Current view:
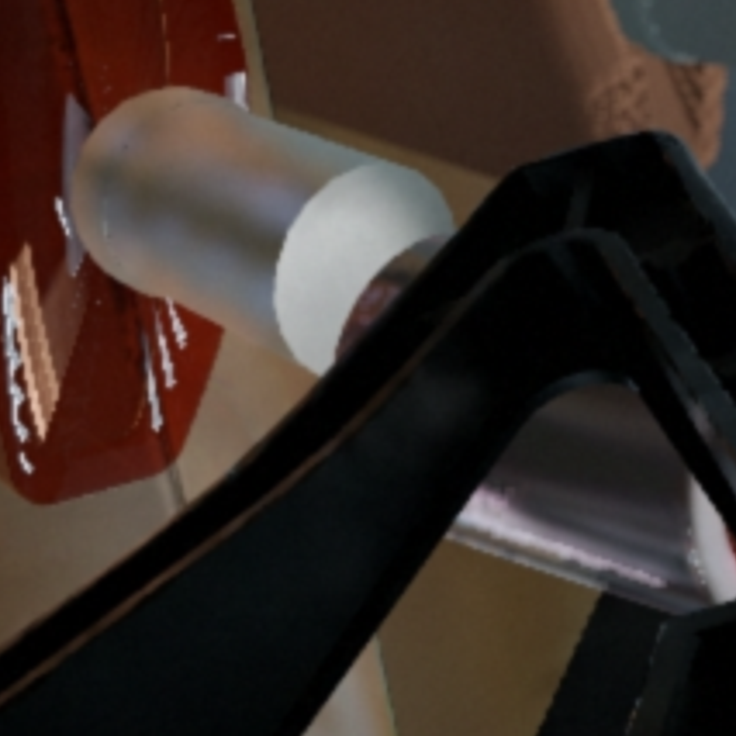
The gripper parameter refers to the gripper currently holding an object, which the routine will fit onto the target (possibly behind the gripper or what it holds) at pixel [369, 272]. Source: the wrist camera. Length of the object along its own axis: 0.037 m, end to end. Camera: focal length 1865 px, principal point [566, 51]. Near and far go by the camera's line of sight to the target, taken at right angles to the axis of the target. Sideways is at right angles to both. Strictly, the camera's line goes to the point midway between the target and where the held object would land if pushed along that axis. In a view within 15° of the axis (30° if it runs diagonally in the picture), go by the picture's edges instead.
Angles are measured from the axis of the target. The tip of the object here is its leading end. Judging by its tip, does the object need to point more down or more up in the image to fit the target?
up
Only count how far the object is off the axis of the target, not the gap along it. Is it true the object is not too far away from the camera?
No
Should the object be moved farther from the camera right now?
No
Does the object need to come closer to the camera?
Yes.
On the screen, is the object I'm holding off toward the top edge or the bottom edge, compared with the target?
bottom
